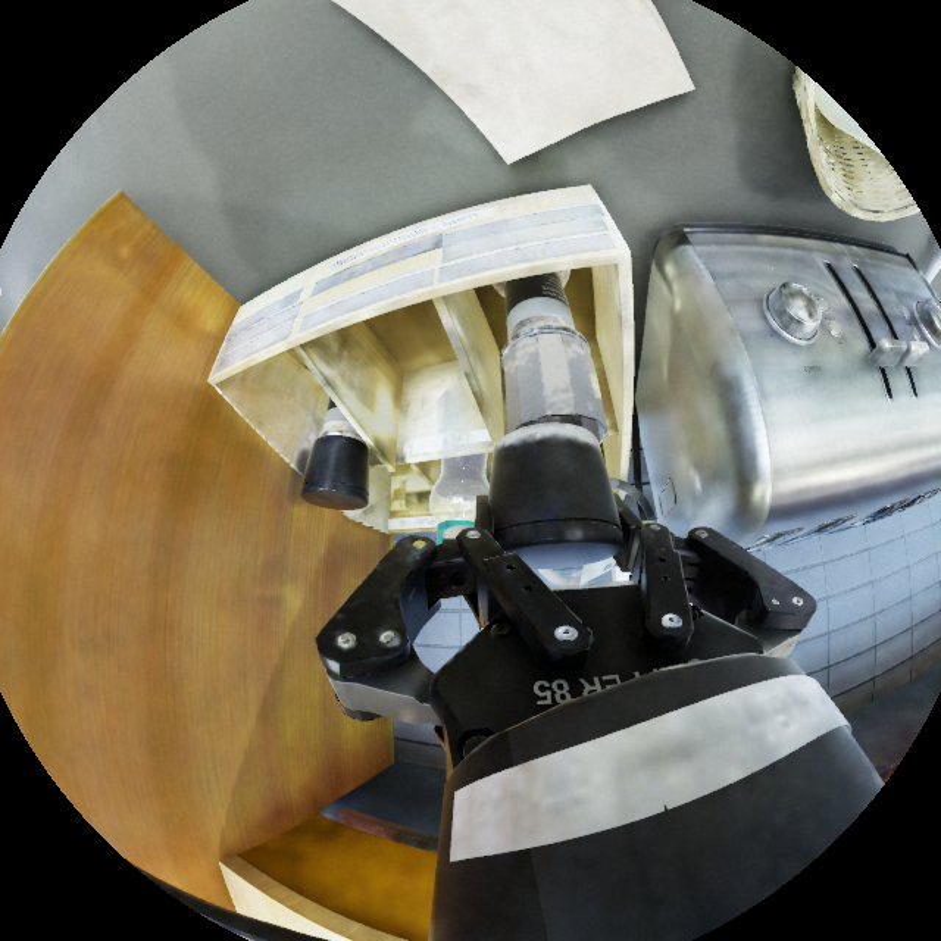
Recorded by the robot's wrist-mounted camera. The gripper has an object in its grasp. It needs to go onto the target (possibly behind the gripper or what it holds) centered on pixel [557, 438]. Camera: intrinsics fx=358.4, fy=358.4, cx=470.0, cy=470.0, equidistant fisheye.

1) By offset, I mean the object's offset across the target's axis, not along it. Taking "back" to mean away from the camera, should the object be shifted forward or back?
back

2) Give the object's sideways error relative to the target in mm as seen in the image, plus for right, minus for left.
-6 mm

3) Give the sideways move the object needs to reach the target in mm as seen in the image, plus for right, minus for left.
+6 mm

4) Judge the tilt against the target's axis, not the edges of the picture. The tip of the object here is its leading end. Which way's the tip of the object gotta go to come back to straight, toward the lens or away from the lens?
Toward

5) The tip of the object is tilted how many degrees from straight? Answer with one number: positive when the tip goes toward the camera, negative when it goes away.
-3°
